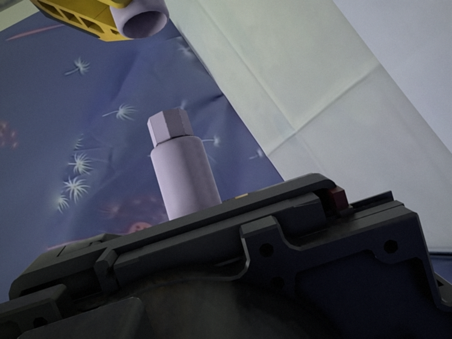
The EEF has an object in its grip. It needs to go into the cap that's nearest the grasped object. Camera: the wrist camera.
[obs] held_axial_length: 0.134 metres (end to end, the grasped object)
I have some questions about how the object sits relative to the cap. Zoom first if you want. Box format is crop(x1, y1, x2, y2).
crop(30, 0, 310, 280)
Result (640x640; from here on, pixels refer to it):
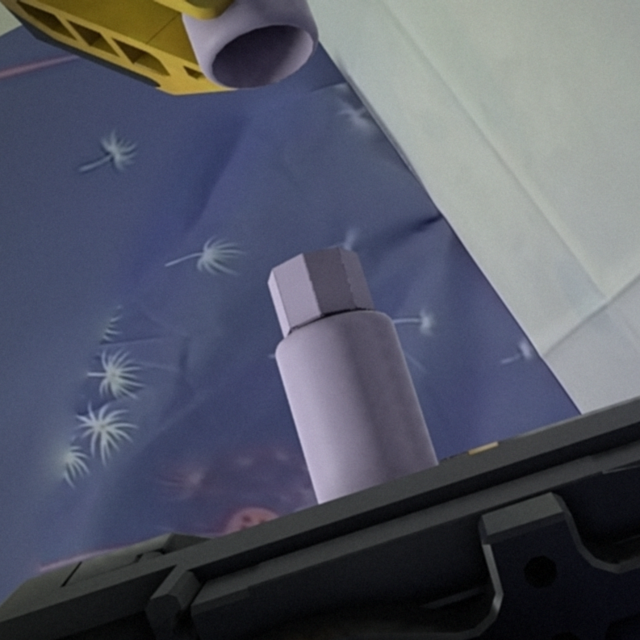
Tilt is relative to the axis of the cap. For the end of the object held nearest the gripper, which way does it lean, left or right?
left
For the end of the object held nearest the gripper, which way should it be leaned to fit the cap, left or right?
right
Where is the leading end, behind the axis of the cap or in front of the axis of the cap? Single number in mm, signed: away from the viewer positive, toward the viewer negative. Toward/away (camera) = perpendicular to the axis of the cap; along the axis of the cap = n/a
11.5
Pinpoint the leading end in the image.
(312,267)
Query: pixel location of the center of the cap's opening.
(262,57)
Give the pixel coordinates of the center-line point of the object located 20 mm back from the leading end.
(344,371)
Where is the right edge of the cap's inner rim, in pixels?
(312,40)
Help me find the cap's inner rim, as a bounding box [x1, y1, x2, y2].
[211, 24, 312, 88]
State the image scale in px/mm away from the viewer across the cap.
3.1
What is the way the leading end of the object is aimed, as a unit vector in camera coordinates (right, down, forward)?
[-0.30, -0.93, 0.19]
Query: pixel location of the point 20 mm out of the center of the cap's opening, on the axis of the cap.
(301,158)
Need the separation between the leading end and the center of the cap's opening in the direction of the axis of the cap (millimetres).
35.0
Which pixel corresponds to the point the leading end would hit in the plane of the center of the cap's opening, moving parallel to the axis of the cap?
(249,97)
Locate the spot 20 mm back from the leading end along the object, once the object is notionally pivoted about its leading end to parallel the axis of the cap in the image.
(350,369)
